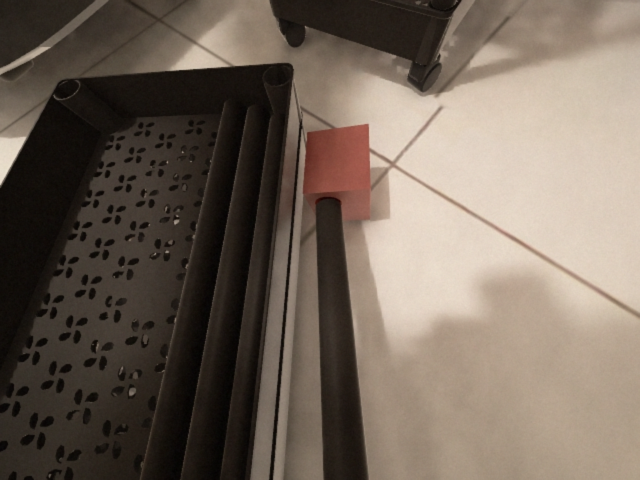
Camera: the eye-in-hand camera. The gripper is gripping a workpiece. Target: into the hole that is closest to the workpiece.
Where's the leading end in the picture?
[328, 207]
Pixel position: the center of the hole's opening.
[328, 203]
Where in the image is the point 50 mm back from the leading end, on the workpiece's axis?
[332, 272]
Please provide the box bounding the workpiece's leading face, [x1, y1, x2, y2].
[315, 198, 341, 214]
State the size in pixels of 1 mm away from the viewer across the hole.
0.6
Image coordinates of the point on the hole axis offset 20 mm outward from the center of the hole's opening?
[327, 228]
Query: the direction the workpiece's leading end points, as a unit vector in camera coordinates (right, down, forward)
[-0.03, -0.87, 0.49]
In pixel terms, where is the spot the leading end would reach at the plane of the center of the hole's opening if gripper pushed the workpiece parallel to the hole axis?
[328, 200]
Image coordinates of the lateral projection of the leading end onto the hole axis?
[328, 209]
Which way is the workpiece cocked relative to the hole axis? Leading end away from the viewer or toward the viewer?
away
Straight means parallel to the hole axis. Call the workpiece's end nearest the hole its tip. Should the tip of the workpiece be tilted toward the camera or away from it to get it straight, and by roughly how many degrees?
Toward the camera, 12°
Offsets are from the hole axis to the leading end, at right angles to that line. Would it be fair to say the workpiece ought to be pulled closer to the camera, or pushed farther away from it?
pushed
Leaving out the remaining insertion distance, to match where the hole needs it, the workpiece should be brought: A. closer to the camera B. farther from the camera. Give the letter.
B
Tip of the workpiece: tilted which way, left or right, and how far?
5° to the left
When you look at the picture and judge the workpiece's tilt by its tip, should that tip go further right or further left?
The tip should go further right.
